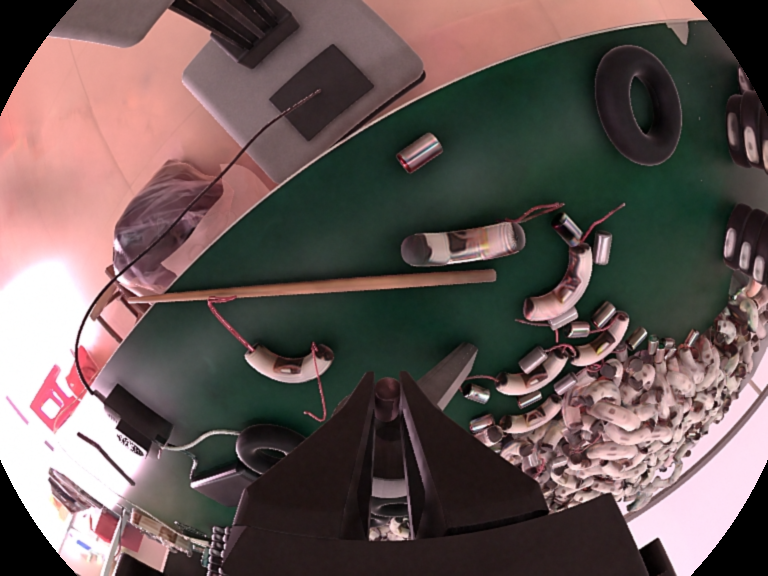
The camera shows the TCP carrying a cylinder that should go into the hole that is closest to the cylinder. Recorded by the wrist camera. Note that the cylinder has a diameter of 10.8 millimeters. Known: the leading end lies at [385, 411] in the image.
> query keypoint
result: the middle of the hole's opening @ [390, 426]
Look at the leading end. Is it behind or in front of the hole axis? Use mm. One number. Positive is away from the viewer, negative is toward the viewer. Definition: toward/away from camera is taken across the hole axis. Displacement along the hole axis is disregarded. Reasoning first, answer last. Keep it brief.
Leading end at [385, 411], hole at [390, 426]
Gap along the axis ≈ 3.8 mm
Pushed straight in, it lands at [385, 416]
Its miss has a component of 9.0 px away from the viewer
Scale that way ≈ 1.77 px/mm
Offset = 9.0 / 1.77 = 5.1 mm
Answer: 5.1
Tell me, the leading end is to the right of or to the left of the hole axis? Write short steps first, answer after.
Leading end at [385, 411], hole at [390, 426]
Gap along the axis ≈ 3.8 mm
Pushed straight in, it lands at [385, 416]
Its miss has a component of 7.0 px to the left
Scale that way ≈ 2.29 px/mm
Offset = 7.0 / 2.29 = 3.1 mm
Answer: left
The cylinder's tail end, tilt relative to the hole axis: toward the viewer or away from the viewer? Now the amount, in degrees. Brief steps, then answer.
Leading end at [385, 411]
10 mm back along its center line: [387, 399]
If it were straight, that would be at [387, 396]
The difference has a component of 2.6 px toward the viewer
At about 1.8 px/mm, that's 2.6 / 1.8 = 1.4 mm
Its tail end leans asin(1.4 / 10) = 8° that way, so its leading end points away from the viewer
Answer: 8° toward
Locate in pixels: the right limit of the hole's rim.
[408, 428]
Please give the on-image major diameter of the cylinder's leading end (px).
25
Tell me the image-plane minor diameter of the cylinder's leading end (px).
21
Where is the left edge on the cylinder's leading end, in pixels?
[373, 409]
